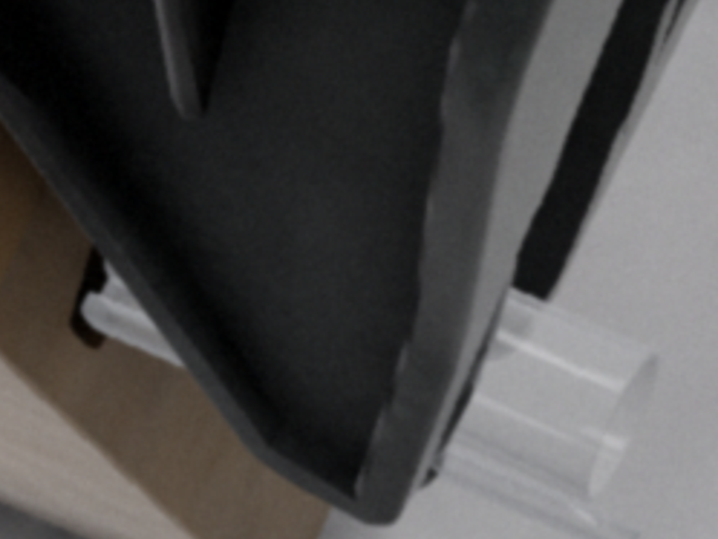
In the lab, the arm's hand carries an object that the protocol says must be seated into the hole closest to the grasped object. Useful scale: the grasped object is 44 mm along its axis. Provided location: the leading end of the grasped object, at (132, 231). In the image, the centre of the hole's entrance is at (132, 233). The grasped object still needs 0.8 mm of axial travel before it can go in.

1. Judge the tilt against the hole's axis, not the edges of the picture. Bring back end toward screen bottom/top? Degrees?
Toward screen top, 4°
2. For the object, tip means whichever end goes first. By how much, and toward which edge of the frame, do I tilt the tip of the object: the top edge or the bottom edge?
4° toward the bottom edge
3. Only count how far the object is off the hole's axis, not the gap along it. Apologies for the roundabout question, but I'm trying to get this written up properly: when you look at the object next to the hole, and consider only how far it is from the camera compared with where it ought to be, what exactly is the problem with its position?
It's too close to the camera
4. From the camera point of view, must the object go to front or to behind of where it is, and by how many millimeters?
To behind, 1.9 mm
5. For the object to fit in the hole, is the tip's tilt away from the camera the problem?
No
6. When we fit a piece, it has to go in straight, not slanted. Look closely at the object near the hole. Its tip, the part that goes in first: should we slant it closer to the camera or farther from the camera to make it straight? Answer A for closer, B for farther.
B
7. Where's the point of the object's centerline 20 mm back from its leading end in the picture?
(367, 337)
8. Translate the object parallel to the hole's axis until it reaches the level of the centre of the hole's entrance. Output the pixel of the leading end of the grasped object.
(123, 228)
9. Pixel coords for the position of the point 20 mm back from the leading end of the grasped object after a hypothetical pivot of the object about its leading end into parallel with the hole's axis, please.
(370, 320)
